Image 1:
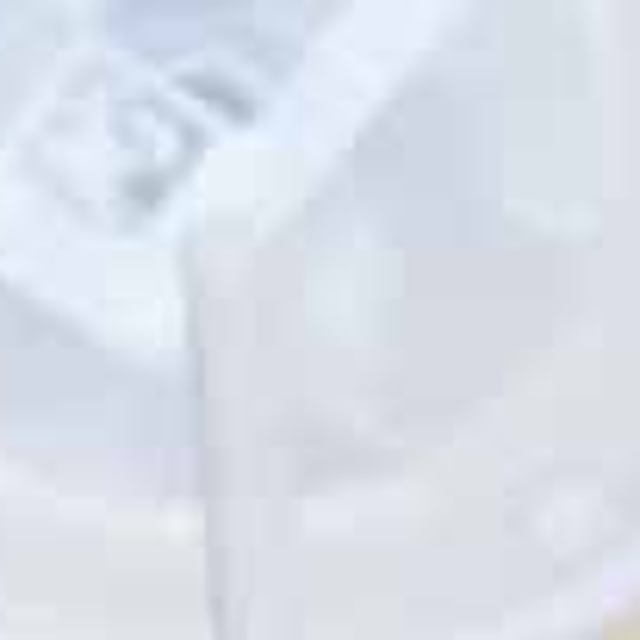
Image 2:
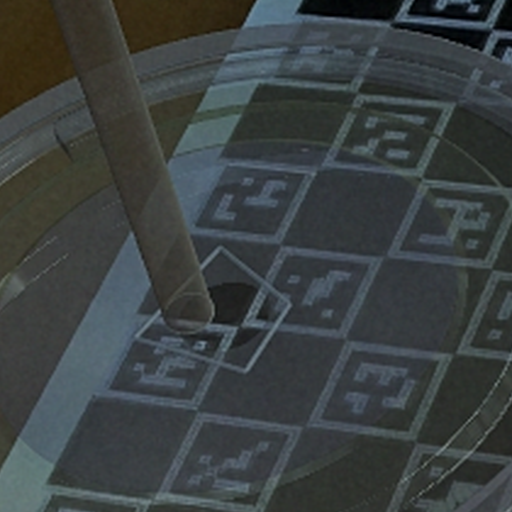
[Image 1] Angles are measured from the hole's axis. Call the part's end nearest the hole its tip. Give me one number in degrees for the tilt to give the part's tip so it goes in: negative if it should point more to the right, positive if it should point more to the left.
-7.3°
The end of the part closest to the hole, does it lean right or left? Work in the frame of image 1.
It leans left.
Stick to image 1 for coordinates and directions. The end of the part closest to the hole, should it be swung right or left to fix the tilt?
It should be swung right.
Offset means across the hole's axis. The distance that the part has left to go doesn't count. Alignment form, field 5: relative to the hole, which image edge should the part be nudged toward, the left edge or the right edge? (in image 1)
Left edge
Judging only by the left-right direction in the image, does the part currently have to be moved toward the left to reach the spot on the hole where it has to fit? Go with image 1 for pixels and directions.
Yes
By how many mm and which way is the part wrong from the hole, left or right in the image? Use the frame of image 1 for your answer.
4.2 mm right
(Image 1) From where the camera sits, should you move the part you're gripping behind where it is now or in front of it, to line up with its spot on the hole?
In front
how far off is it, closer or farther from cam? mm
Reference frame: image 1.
farther, 2.3 mm
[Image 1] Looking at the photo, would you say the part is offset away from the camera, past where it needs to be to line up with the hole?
Yes
